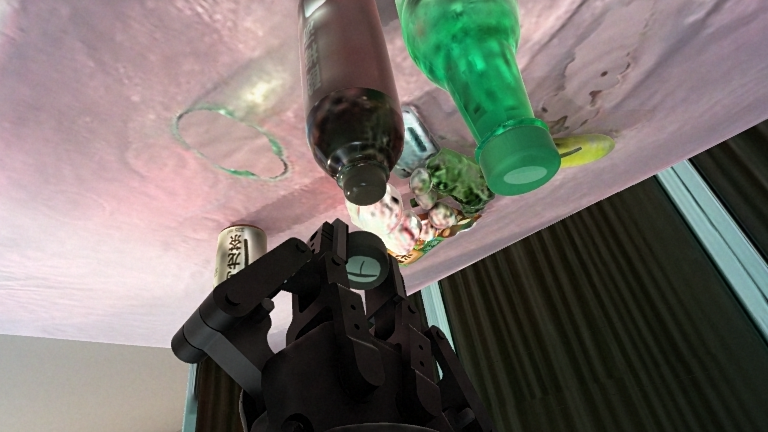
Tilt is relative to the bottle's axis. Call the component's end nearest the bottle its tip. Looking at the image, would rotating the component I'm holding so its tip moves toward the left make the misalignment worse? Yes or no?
No
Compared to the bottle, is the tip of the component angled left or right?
Right.
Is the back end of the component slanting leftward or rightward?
It slants leftward.
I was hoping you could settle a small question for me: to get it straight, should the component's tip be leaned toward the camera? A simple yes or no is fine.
Yes
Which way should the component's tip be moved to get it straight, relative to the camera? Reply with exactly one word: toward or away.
toward
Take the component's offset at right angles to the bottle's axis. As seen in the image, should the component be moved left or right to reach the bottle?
Right
